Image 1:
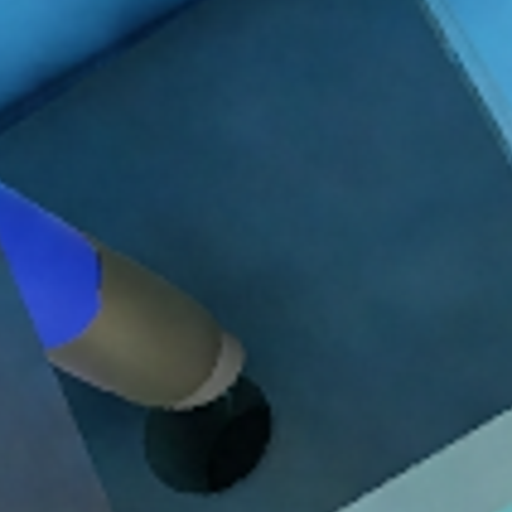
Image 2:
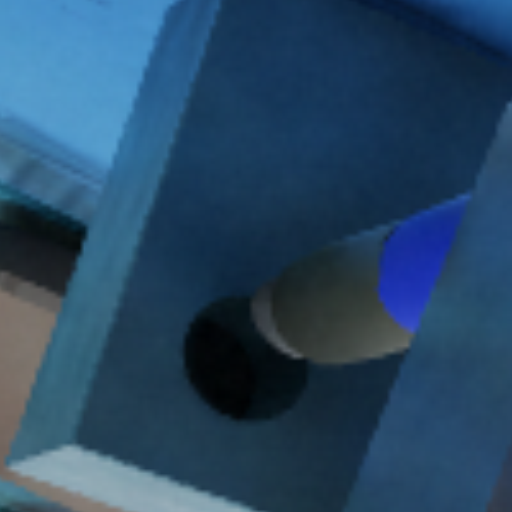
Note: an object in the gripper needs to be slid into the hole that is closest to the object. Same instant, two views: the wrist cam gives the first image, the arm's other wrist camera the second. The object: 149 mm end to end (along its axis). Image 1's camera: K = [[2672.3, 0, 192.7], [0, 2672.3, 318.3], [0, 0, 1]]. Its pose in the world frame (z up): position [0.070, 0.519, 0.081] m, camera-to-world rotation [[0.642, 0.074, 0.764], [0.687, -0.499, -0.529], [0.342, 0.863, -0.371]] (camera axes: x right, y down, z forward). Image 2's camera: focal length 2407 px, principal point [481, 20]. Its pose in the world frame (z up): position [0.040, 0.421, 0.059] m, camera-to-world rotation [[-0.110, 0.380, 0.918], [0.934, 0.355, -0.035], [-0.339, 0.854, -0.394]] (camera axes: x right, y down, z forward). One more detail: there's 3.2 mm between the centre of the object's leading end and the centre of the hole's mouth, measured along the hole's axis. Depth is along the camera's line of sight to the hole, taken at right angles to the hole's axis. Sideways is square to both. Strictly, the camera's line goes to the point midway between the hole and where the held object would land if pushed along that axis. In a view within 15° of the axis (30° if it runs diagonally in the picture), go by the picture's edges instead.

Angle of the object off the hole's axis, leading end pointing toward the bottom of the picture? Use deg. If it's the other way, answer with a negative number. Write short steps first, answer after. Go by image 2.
Leading end at [298, 318]
20 mm back along its center line: [394, 287]
If it were straight, that would be at [395, 282]
The difference has a component of 4.6 px toward the bottom of the picture
At about 13.98 px/mm, that's 4.6 / 13.98 = 0.3 mm
Its back end leans asin(0.3 / 20) = 1° that way, so its leading end points toward the top of the picture
Final answer: -1

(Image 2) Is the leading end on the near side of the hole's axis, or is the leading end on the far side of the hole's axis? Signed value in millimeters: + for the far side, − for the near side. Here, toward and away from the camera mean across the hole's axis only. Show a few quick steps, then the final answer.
Image 2: leading end at [298, 318], hole at [246, 358]
Image 1: leading end at [194, 367], hole at [207, 431]
Let g be the gap along the axis, d the offset away from image 2's camera, and s the offset downward in image 2
s ≈ -1.5 mm
In image 2 it looks 4.9 mm out along the axis: 0.35 g + 0.94 d + 0.01 s = 4.9
In image 1 it looks 3.1 mm out along the axis: 0.42 g + 0.1 d - 0.9 s = 3.1
Solving: g = 3.2 mm, d = 4.0 mm
Final answer: 4.0
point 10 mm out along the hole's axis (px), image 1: [156, 404]
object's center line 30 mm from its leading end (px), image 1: [27, 276]
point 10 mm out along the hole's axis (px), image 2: [290, 342]
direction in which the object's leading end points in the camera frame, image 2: [-0.41, 0.22, 0.88]
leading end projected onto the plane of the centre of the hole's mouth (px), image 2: [284, 324]
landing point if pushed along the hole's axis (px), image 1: [210, 377]

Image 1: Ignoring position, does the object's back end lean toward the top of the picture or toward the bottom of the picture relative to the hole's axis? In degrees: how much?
down, 1°
